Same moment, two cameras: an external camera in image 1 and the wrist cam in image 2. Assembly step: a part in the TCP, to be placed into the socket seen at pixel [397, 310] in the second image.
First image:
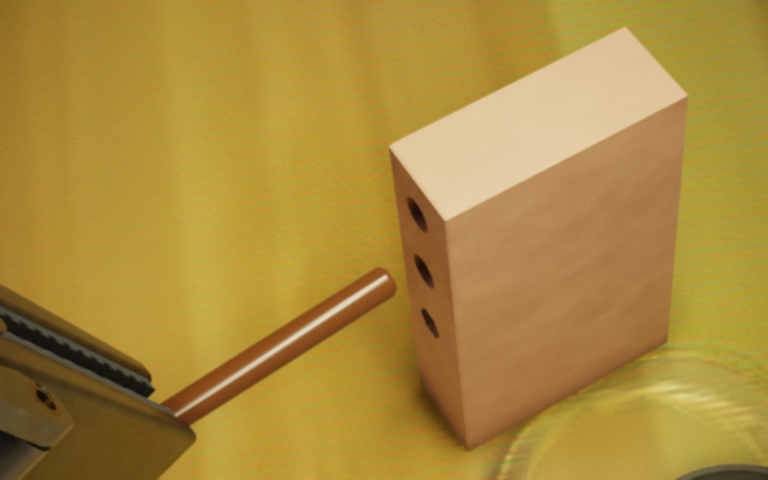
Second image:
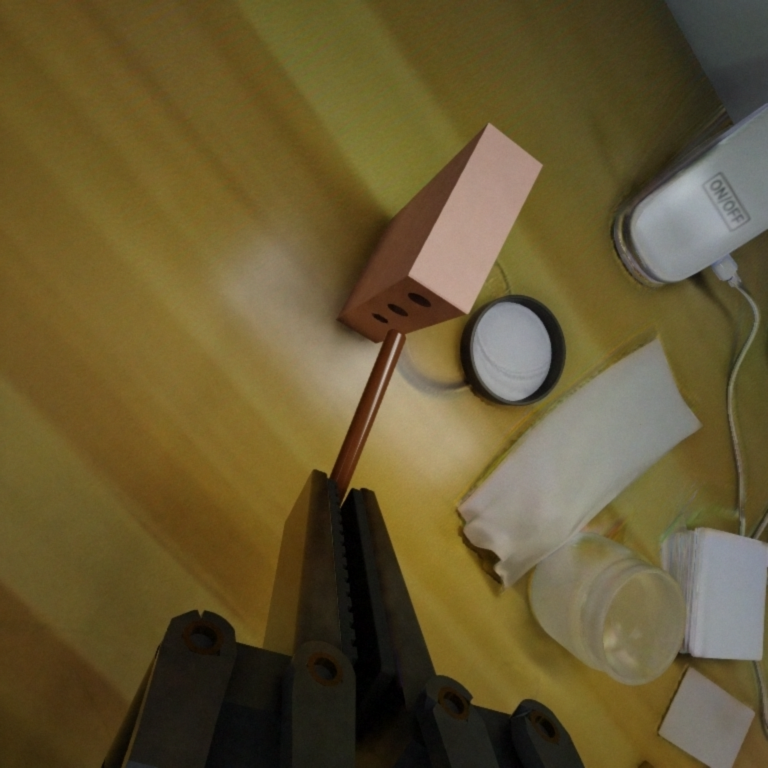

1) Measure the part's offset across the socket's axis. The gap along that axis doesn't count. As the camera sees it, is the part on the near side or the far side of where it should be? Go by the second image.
the near side
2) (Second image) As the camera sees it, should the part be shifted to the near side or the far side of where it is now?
the far side
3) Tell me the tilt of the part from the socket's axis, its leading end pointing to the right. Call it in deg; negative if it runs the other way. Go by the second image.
-5.9
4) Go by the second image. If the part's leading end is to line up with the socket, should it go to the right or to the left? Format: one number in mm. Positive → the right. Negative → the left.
-3
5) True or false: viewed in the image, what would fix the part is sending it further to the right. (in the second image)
False
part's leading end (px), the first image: [389, 279]
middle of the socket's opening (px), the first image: [424, 271]
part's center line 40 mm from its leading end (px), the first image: [213, 390]
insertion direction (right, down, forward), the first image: [0.87, -0.45, 0.23]
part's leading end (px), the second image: [397, 332]
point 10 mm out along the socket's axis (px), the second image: [384, 336]
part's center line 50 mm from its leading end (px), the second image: [338, 482]
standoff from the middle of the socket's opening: 8 mm
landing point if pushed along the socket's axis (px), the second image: [409, 310]
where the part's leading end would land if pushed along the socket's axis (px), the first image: [426, 259]
